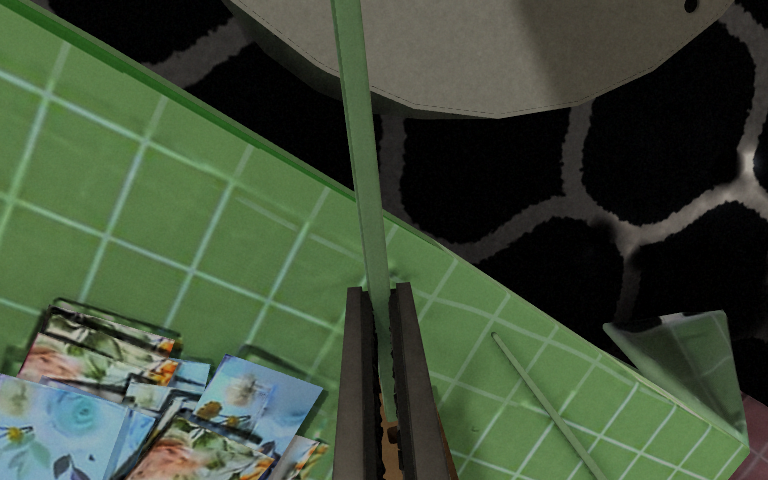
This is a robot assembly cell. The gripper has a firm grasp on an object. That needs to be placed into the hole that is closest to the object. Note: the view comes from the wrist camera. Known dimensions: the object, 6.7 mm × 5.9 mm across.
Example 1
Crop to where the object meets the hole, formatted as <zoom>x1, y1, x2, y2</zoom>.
<zoom>330, 360, 450, 480</zoom>
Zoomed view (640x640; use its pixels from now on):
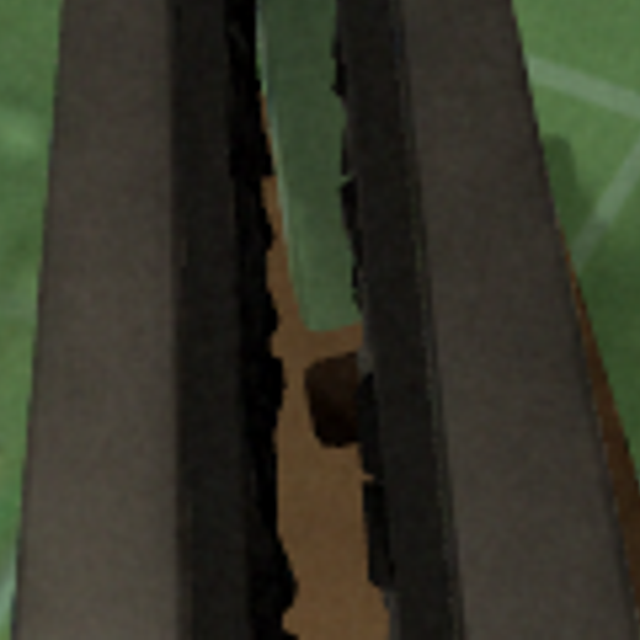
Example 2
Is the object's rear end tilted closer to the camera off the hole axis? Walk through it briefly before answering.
If it were straight, the object would be seen about 21° from end-on
It's seen about 23° from end-on
Its rear end leans 23 - 21 = 2° farther from the camera, so its leading end points closer to the camera
=> No
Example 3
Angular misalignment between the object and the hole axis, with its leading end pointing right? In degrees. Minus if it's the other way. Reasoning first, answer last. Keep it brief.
Leading end at x=338, y=293
30 mm back along its center line: x=317, y=108
If it were straight, that would be at x=323, y=122
The difference has a component of 5.3 px left
At about 14.75 px/mm, that's 5.3 / 14.75 = 0.4 mm
Its rear end leans asin(0.4 / 30) = 1° that way, so its leading end points right
=> 1
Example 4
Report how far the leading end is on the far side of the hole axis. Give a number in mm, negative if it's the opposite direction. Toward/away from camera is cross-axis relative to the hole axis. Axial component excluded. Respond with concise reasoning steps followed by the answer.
Leading end at x=338, y=293, hole at x=354, y=397
Gap along the axis ≈ 31.2 mm
Pushed straight in, it lands at x=350, y=430
Its miss has a component of 33.0 px closer to the camera
Scale that way ≈ 11.95 px/mm
Offset = 33.0 / 11.95 = 2.8 mm
=> -2.8
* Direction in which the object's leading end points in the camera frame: [0.06, 0.71, 0.70]
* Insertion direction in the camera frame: [0.05, 0.69, 0.72]
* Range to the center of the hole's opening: 21.7 cm
